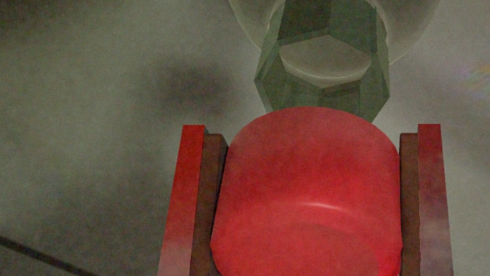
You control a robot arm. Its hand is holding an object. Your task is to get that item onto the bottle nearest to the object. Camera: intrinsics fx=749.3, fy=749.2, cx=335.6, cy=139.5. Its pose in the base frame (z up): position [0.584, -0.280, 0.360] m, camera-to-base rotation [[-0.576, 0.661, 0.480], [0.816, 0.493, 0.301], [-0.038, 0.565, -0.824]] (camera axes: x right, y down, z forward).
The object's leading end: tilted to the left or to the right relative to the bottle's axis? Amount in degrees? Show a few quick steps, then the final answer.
Leading end at (314, 161)
20 mm back along its center line: (307, 252)
If it were straight, that would be at (306, 235)
The difference has a component of 2.3 px to the right
At about 6.19 px/mm, that's 2.3 / 6.19 = 0.4 mm
Its back end leans asin(0.4 / 20) = 1° that way, so its leading end points to the left
=> left, 1°

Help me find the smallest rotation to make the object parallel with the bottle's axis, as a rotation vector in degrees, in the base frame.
[7, -10, 0]

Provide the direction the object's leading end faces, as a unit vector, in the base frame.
[-0.17, -0.11, -0.98]

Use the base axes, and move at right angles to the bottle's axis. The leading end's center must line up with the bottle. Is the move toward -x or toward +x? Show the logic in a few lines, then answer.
Move to the right ≈ 0.0 mm, along [-0.49, 0.87, 0.00]
Move away from the viewer ≈ -7.4 mm, along [0.87, 0.49, 0.00]
x: 0.0 × -0.49 + -7.4 × 0.87 = -6.4 mm
=> -x

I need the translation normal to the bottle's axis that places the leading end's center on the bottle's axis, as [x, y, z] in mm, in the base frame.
[-6.5, -3.7, 0.0]

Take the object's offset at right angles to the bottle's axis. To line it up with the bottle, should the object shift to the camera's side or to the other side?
the camera's side

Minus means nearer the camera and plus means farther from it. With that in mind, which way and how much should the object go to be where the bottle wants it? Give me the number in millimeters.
-7.4 mm

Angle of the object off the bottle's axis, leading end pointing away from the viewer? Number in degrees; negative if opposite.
-12

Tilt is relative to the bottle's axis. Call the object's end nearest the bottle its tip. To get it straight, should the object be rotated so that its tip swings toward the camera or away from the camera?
Away from the camera

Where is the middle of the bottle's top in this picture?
(321, 88)

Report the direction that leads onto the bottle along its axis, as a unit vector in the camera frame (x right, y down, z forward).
[0.04, -0.57, 0.82]

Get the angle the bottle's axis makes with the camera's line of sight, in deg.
31°

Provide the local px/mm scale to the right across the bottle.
5.2

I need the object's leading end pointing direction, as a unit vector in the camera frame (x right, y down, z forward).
[0.04, -0.72, 0.69]

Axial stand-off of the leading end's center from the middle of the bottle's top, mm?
13.5 mm

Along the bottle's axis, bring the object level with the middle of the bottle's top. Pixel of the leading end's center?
(318, 121)
